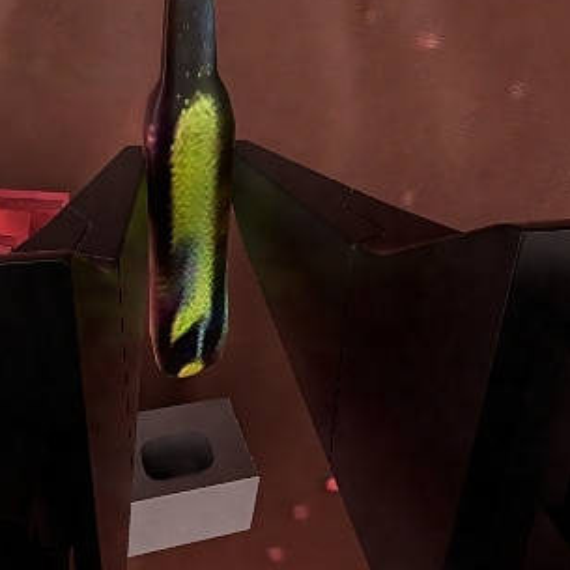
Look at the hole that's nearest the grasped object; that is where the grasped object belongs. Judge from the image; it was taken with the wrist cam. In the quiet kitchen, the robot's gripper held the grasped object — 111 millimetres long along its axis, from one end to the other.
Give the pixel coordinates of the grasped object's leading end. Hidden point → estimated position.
[188, 368]
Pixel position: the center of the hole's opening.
[177, 454]
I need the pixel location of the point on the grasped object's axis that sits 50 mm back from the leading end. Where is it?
[189, 223]
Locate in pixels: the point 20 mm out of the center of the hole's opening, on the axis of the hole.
[182, 403]
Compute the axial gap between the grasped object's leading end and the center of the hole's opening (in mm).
33.6 mm
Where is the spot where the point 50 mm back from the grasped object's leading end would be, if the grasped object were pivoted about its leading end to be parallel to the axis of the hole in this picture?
[205, 207]
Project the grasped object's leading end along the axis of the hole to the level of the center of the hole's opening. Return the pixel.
[178, 455]
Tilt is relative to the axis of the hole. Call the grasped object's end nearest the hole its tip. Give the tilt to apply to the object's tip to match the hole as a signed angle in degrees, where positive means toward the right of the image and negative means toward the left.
-3.8°
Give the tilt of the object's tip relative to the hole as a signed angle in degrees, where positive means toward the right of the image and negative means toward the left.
+3.8°
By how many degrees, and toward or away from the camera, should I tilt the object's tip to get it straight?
7.3 degrees, toward the camera.
